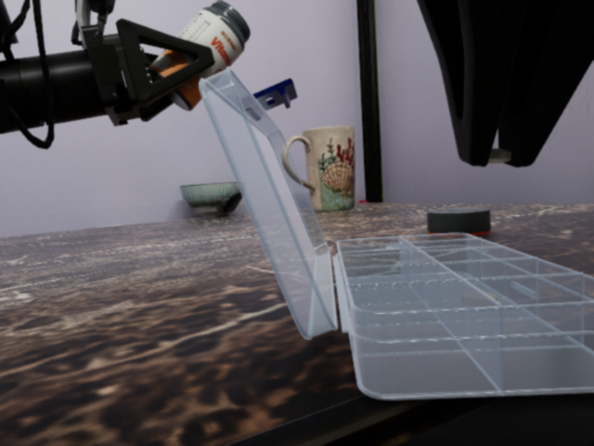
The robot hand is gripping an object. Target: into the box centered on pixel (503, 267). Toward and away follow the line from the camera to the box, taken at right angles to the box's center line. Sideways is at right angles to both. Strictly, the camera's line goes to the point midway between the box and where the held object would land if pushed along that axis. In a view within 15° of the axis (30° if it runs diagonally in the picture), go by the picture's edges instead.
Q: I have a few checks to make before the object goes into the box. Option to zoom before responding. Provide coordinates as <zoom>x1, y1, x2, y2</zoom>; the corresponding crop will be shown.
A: <zoom>304, 60, 594, 350</zoom>
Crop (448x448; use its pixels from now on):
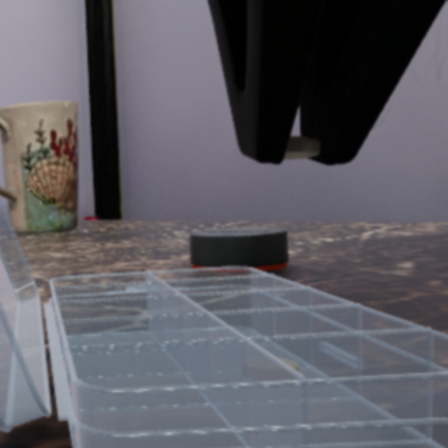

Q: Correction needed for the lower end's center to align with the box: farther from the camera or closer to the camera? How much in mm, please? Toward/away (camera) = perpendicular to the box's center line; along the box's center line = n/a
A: closer, 18 mm

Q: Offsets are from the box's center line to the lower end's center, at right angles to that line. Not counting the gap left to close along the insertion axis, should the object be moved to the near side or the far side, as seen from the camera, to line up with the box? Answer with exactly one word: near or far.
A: near

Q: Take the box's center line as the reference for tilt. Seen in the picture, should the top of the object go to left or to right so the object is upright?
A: left

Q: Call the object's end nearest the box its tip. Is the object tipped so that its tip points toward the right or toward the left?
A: Its tip points toward the left.
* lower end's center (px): (289, 159)
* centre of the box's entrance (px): (307, 320)
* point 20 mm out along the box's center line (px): (305, 215)
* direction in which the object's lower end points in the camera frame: [-0.02, 1.00, 0.10]
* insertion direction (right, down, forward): [0.07, 0.99, 0.09]
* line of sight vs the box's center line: 78°
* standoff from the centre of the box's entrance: 31 mm
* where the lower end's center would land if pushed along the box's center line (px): (293, 303)
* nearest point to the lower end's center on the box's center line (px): (303, 156)
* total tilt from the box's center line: 5°
